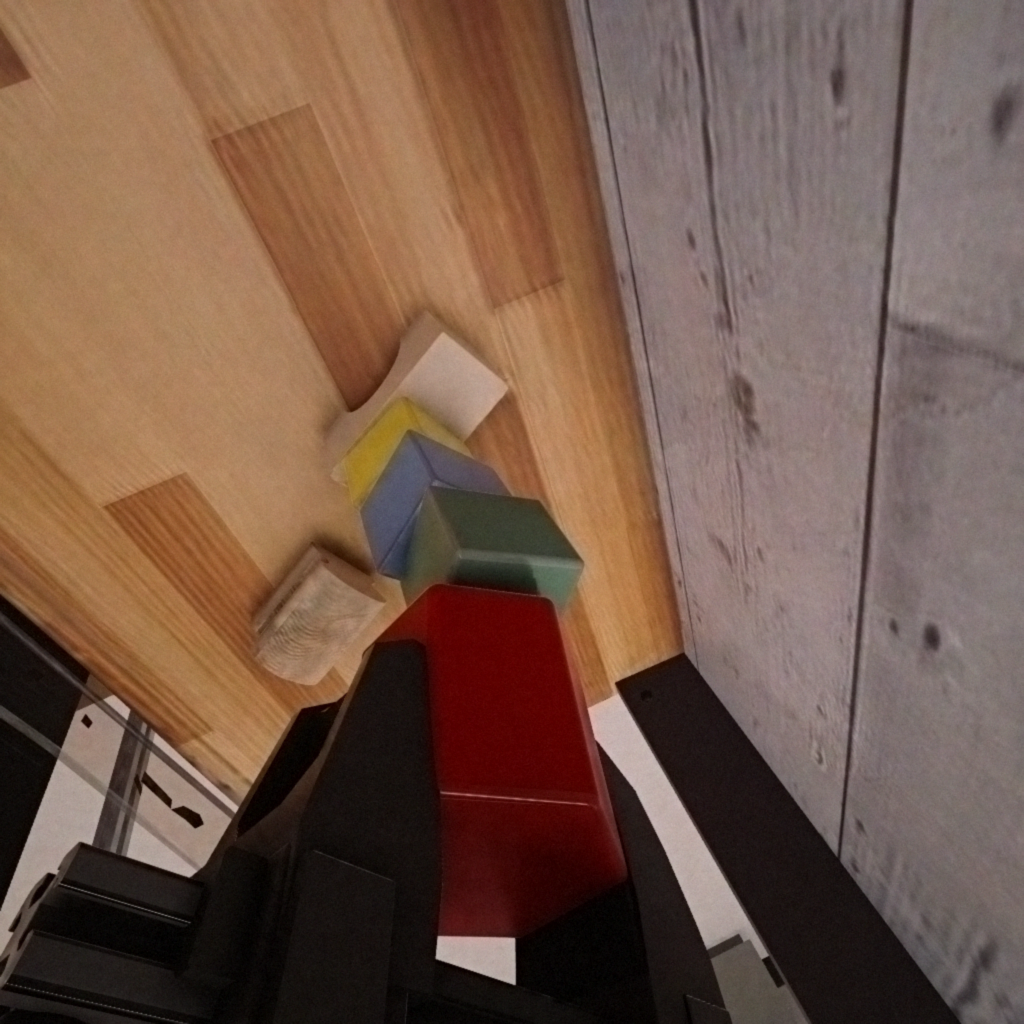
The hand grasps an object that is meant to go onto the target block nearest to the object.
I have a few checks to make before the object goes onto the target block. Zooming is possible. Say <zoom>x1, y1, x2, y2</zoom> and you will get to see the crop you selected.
<zoom>230, 550, 700, 1020</zoom>
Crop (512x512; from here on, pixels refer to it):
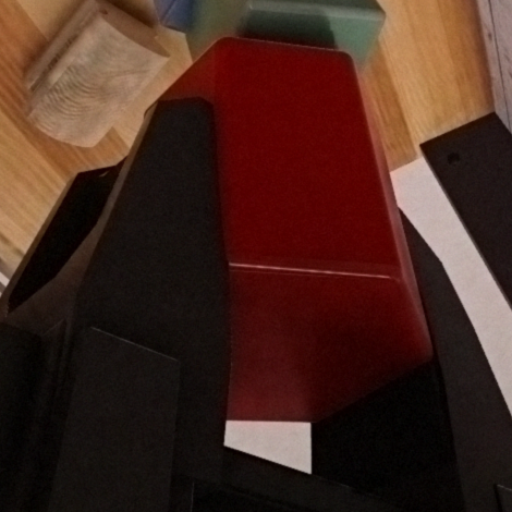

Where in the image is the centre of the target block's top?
[299, 70]

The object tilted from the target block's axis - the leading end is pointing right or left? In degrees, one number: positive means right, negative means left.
+12

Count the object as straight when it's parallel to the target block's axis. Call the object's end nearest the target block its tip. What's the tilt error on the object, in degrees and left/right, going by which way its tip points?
12° right

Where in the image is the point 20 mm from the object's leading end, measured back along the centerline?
[269, 220]

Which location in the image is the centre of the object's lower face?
[266, 122]

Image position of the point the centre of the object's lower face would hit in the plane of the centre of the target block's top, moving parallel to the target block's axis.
[253, 83]

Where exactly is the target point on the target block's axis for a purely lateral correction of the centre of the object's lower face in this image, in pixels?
[315, 108]

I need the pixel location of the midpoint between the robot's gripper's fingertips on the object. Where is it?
[267, 202]

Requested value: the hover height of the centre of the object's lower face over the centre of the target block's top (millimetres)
10

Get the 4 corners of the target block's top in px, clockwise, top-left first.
[246, 2], [391, 16], [342, 127], [206, 125]

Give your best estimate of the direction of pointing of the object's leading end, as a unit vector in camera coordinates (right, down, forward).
[-0.07, -0.54, 0.84]
